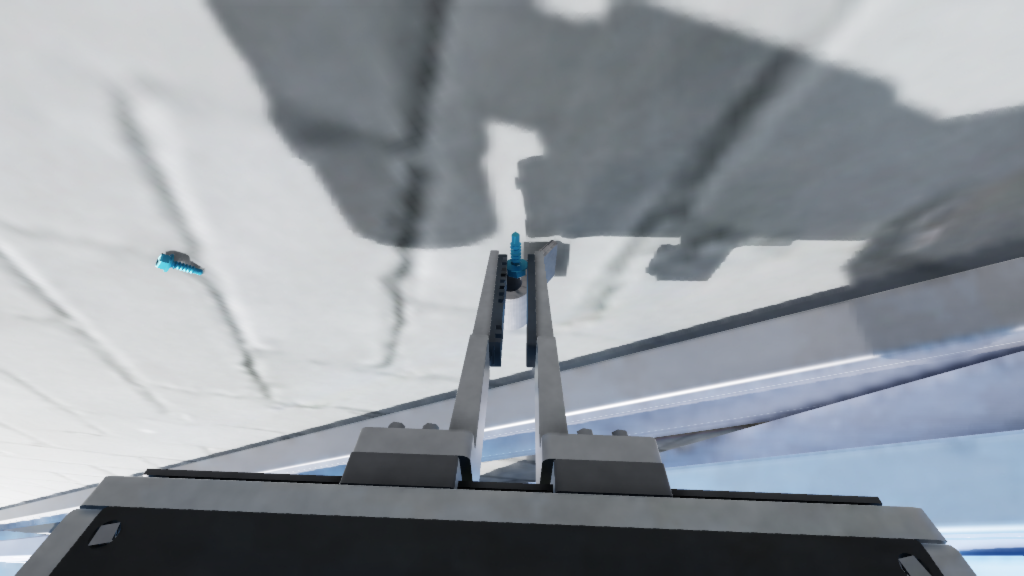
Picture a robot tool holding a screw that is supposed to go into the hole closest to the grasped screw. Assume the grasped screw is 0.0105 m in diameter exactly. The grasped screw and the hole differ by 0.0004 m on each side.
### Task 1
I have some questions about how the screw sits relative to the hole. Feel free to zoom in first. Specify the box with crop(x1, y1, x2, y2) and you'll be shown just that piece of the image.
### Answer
crop(450, 210, 560, 320)
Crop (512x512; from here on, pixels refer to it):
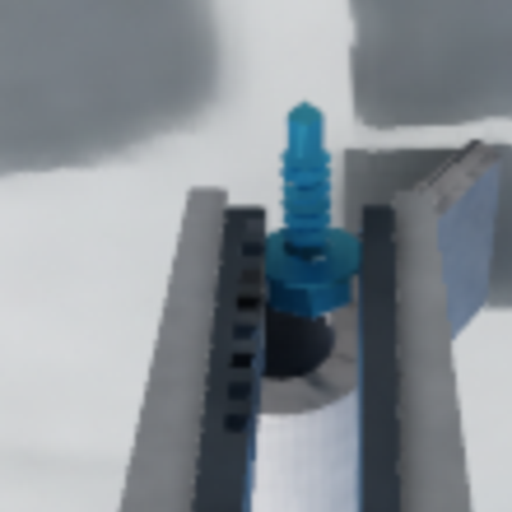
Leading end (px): (308, 296)
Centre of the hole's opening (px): (278, 334)
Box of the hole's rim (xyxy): [221, 290, 336, 379]
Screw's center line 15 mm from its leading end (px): (305, 157)
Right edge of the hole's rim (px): (336, 333)
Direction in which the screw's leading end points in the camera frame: [0.02, 0.81, 0.58]
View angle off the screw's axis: 57 degrees
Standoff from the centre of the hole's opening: 6.3 mm
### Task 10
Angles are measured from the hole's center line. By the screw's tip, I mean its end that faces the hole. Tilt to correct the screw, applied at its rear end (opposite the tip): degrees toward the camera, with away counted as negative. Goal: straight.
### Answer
17°
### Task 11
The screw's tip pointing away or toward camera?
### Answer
toward
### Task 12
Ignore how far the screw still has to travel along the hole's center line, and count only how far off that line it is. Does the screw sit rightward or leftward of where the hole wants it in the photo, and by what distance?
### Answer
Rightward, 2.9 mm
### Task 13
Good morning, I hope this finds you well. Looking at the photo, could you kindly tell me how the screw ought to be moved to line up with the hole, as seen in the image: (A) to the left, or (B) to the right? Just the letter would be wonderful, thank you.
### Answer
A
